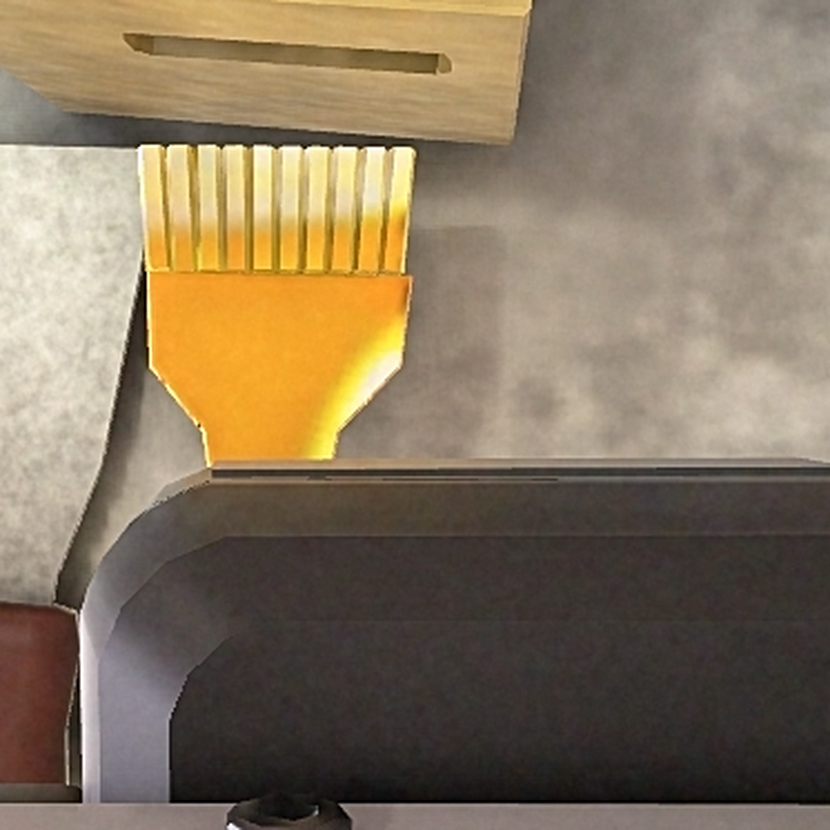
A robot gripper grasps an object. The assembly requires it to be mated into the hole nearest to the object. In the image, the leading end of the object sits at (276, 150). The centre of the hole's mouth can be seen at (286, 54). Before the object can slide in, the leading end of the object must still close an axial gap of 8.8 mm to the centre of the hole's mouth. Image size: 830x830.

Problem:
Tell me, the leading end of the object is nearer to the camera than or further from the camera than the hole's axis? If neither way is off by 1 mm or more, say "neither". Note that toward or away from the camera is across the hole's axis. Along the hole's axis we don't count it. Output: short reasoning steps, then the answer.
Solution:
Leading end at (276, 150), hole at (286, 54)
Gap along the axis ≈ 8.8 mm
Pushed straight in, it lands at (284, 73)
Its miss has a component of 19.1 px further from the camera
Scale that way ≈ 2.05 px/mm
Offset = 19.1 / 2.05 = 9.3 mm
Answer: Further

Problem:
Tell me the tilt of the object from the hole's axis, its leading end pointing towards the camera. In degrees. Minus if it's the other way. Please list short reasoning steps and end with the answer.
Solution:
If it were straight, the object would be seen about 81° from end-on
It's seen about 79° from end-on
Its back end leans 81 - 79 = 2° nearer to the camera, so its leading end points further from the camera
Answer: -2

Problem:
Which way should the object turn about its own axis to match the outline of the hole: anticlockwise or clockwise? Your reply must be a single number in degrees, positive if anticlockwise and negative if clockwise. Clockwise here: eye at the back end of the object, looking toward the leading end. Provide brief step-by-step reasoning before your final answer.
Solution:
Across its leading end, its midline runs from (138, 148) to (414, 151)
Matched to the hole, that would run from (142, 154) to (415, 146)
So it's rolled about 11° clockwise
Answer: 11

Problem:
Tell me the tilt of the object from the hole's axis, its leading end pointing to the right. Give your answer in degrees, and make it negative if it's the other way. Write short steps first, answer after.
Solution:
Leading end at (276, 150)
30 mm back along its center line: (273, 407)
If it were straight, that would be at (248, 406)
The difference has a component of 25.1 px to the right
At about 8.41 px/mm, that's 25.1 / 8.41 = 3.0 mm
Its back end leans asin(3.0 / 30) = 6° that way, so its leading end points to the left
Answer: -6

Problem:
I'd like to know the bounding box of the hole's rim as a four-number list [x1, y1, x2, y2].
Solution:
[122, 34, 452, 74]

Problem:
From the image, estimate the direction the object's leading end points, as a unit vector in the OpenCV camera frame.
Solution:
[0.01, -1.00, -0.07]
